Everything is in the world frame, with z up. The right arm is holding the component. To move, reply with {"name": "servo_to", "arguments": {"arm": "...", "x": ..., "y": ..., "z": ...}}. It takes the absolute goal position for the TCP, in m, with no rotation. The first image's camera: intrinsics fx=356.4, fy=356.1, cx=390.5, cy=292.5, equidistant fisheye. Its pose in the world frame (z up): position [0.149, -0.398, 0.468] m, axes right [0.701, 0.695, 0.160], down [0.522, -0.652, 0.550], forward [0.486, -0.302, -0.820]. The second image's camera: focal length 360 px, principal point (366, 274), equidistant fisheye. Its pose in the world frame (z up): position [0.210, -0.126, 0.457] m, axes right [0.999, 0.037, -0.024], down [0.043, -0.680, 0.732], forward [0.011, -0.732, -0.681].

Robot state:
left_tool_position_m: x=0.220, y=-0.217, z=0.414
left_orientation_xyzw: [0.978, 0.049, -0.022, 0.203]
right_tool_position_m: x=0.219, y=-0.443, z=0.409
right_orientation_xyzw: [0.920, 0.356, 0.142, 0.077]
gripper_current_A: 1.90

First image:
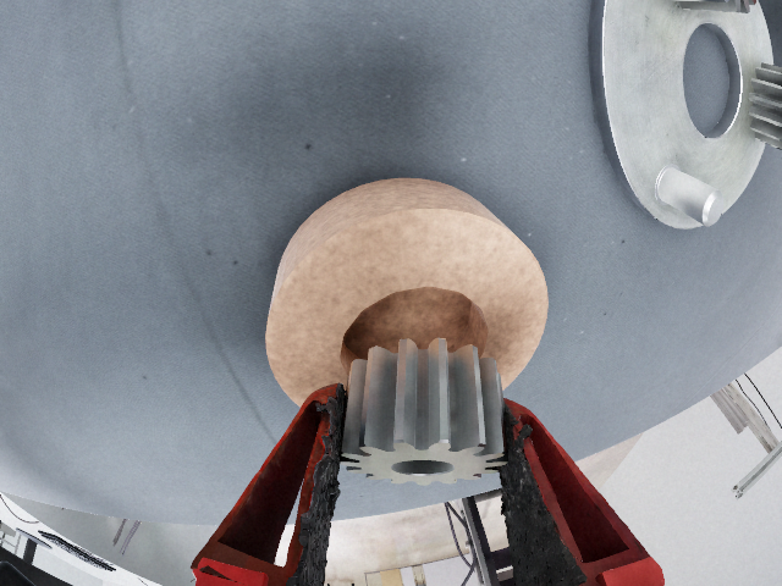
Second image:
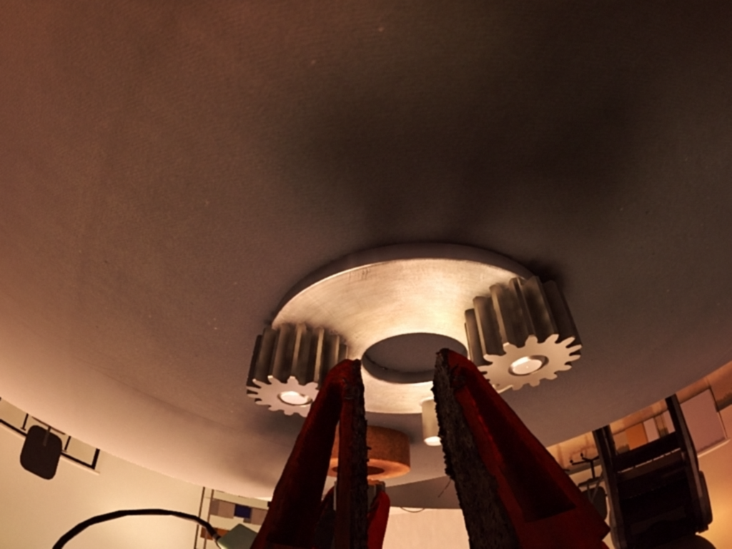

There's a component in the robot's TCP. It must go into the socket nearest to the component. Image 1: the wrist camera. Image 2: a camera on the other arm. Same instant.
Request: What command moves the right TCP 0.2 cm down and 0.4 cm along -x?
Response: {"name": "servo_to", "arguments": {"arm": "right", "x": 0.215, "y": -0.443, "z": 0.407}}
